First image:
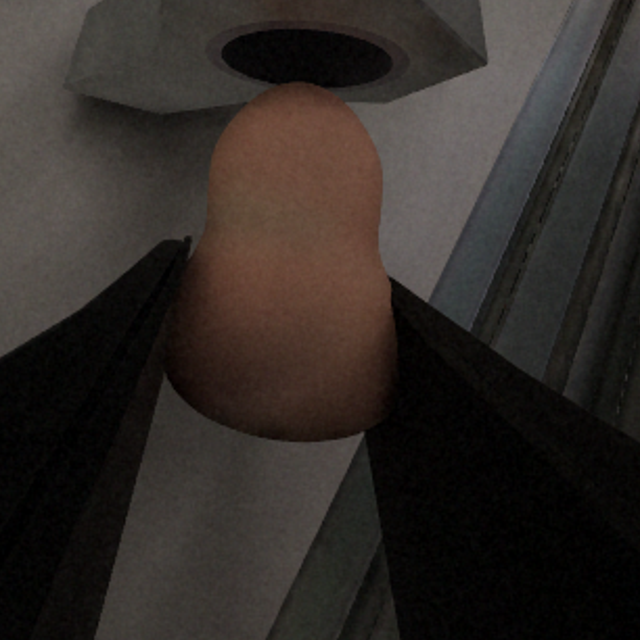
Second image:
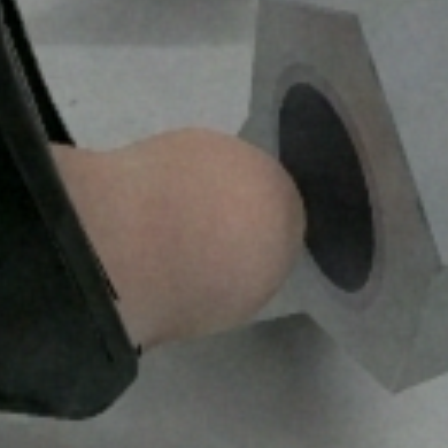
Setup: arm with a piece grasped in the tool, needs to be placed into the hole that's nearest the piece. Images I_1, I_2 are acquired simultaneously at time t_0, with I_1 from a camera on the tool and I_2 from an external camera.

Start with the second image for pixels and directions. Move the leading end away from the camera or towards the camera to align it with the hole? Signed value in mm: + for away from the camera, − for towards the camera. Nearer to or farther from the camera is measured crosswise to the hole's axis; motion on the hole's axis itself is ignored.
-1.4
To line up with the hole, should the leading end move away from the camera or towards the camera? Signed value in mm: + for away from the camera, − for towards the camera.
-1.4
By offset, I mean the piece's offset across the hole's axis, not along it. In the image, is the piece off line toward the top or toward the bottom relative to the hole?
Toward the bottom
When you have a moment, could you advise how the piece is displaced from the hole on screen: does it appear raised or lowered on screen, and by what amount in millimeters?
Lowered, 1.3 mm
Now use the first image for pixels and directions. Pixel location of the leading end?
(302, 82)
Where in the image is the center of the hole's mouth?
(305, 64)
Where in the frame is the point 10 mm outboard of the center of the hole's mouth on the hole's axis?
(302, 108)
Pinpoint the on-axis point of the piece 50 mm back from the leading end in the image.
(281, 367)
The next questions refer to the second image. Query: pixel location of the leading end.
(300, 202)
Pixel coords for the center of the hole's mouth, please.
(321, 188)
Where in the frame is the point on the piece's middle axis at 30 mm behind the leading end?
(132, 248)
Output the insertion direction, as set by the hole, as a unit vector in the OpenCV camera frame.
[0.89, -0.26, 0.37]
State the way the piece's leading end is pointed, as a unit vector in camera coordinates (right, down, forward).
[0.90, -0.25, 0.37]
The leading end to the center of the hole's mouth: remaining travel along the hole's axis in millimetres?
3.8 mm
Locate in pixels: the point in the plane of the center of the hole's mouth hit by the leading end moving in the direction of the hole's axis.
(320, 197)
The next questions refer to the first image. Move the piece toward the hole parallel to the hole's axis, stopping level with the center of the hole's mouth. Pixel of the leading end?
(303, 66)
